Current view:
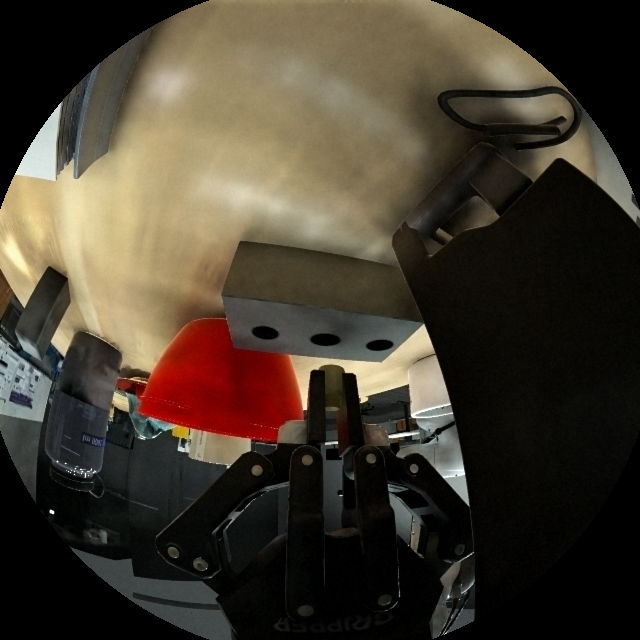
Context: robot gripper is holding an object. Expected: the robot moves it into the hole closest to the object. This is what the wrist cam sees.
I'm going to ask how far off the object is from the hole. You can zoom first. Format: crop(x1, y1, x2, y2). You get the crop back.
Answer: crop(240, 280, 380, 420)
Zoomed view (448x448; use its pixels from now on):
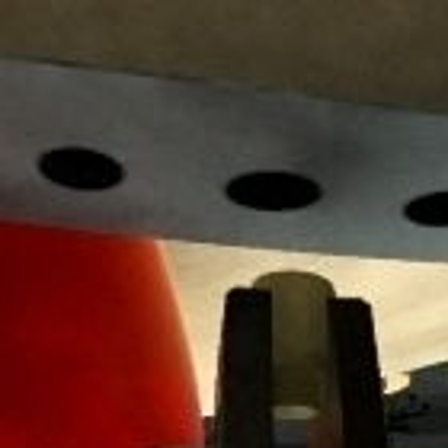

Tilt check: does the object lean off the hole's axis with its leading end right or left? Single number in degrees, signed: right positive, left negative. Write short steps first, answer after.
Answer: Leading end at (292, 284)
20 mm back along its center line: (291, 401)
If it were straight, that would be at (293, 405)
The difference has a component of 2.5 px left
At about 6.64 px/mm, that's 2.5 / 6.64 = 0.4 mm
Its back end leans asin(0.4 / 20) = 1° that way, so its leading end points right
Final answer: 1

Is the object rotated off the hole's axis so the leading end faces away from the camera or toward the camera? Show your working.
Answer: If it were straight, the object would be seen about 70° from end-on
It's seen about 62° from end-on
Its back end leans 70 - 62 = 8° toward the camera, so its leading end points away from the camera
Final answer: Away

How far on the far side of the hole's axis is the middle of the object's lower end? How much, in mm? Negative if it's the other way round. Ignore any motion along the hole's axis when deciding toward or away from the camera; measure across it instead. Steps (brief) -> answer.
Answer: Leading end at (292, 284), hole at (273, 192)
Gap along the axis ≈ 12.5 mm
Pushed straight in, it lands at (291, 215)
Its miss has a component of 23.2 px away from the camera
Scale that way ≈ 2.72 px/mm
Offset = 23.2 / 2.72 = 8.5 mm
Final answer: 8.5
